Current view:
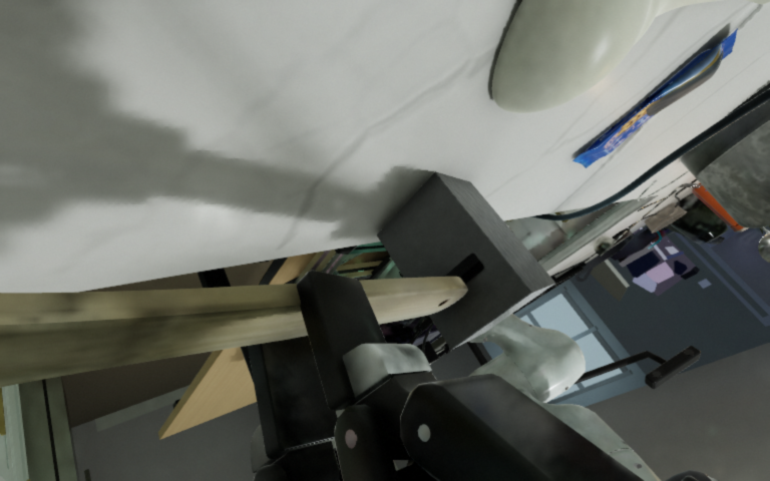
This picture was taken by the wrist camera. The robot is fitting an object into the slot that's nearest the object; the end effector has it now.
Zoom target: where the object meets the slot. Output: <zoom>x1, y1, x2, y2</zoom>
<zoom>320, 210, 500, 390</zoom>
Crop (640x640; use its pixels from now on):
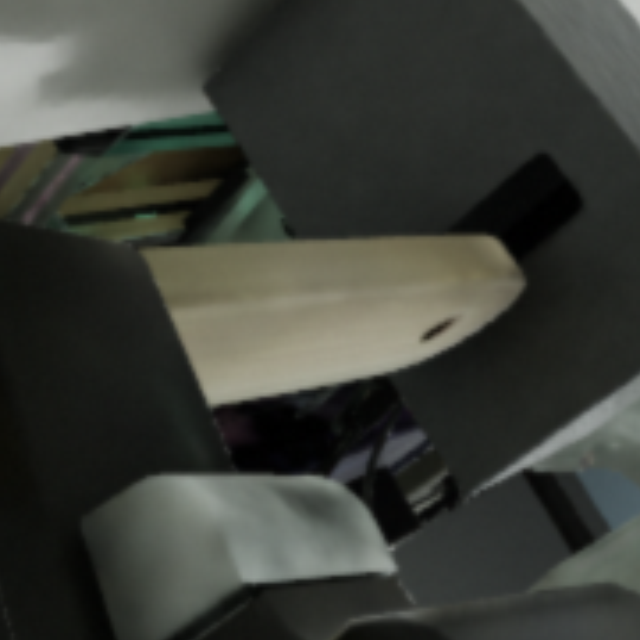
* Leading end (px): [478, 300]
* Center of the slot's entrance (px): [496, 233]
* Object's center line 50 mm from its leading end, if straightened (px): [304, 347]
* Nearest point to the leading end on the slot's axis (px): [489, 234]
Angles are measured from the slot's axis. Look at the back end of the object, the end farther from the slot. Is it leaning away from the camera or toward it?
Toward it
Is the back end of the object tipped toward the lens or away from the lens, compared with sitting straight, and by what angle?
Toward the lens, 5°
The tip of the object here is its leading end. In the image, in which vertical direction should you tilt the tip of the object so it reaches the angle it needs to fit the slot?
Up
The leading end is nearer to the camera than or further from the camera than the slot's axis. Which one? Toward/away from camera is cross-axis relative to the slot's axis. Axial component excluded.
Further
